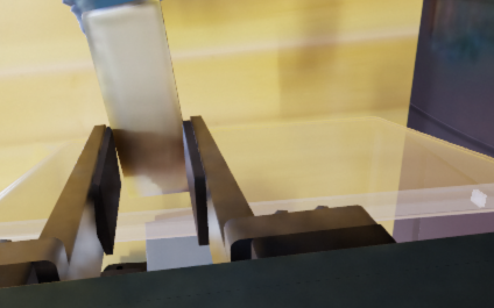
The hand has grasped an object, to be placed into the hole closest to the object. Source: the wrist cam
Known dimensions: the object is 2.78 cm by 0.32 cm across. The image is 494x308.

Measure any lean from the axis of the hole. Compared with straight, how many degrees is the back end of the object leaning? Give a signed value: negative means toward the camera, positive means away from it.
+4°
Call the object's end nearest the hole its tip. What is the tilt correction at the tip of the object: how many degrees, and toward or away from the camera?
4° away from the camera
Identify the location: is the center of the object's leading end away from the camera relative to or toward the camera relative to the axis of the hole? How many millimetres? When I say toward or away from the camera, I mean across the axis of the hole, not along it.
toward, 3 mm
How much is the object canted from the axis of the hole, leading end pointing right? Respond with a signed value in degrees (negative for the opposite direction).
-5
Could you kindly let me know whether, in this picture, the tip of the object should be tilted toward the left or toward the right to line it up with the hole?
The tip should be tilted toward the right.
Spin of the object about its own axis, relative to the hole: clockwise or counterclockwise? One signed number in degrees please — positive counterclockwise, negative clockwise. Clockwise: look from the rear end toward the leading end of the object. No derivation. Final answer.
0
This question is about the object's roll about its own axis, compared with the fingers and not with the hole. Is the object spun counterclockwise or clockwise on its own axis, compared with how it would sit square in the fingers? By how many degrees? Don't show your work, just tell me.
0°
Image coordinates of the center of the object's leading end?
(162, 193)
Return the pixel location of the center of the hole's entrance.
(186, 273)
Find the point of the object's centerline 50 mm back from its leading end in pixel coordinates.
(141, 101)
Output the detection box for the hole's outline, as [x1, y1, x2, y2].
[159, 262, 214, 284]
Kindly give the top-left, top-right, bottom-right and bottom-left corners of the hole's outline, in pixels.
(159, 271), (212, 262), (214, 275), (160, 284)
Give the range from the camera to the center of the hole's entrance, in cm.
25.1 cm
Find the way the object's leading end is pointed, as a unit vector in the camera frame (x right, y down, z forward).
[0.11, 0.74, 0.66]
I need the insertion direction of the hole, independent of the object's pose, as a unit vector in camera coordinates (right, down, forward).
[0.16, 0.67, 0.72]
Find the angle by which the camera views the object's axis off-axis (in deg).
38°
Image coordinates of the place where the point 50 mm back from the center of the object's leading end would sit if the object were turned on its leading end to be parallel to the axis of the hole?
(132, 111)
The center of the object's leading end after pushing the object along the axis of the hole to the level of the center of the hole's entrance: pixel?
(193, 276)
